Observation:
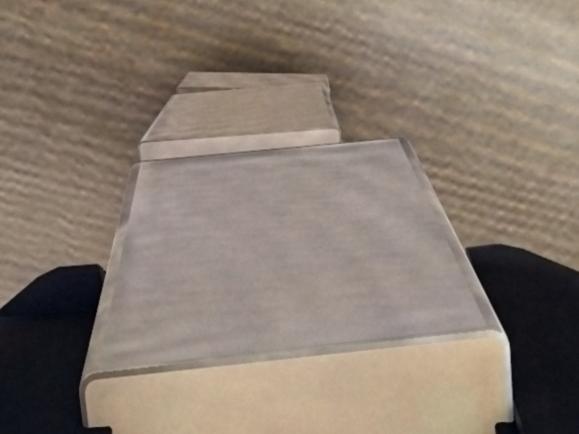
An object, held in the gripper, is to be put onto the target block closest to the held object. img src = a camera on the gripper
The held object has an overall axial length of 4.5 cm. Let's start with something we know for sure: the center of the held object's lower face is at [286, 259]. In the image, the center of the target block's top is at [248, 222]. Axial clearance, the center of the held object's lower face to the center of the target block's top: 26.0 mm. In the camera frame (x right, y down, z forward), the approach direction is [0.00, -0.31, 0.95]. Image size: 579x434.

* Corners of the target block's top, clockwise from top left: [136, 141], [341, 126], [351, 298], [162, 311]
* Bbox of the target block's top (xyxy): [136, 126, 351, 311]
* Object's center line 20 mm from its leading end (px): [289, 385]
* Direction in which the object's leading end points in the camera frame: [-0.04, -0.44, 0.90]
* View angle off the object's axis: 35°
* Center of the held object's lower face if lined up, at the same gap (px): [232, 310]
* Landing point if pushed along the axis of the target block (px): [289, 181]
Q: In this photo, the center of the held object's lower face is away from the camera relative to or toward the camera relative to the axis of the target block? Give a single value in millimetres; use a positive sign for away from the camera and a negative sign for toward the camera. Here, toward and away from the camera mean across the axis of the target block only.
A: -7.6
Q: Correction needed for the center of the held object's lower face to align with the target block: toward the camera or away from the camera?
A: Away
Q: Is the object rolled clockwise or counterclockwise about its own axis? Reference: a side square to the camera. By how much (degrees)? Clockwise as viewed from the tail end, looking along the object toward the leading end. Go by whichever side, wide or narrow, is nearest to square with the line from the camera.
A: Counterclockwise, 6°
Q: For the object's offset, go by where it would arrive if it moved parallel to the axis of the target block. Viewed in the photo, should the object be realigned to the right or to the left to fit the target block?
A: Left
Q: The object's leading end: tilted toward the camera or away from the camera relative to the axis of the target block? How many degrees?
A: Toward, 8°
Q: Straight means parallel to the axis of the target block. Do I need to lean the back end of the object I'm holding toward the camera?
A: Yes.
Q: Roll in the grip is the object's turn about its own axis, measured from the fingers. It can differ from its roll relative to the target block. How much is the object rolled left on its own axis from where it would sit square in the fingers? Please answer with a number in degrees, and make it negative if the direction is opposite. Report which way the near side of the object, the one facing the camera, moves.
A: 2
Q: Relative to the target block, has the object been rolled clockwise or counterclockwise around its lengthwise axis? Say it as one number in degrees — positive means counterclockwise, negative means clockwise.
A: 2
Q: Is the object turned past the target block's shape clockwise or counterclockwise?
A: counterclockwise
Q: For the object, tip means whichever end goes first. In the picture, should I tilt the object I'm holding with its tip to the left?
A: No
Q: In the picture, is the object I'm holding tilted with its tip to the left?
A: Yes
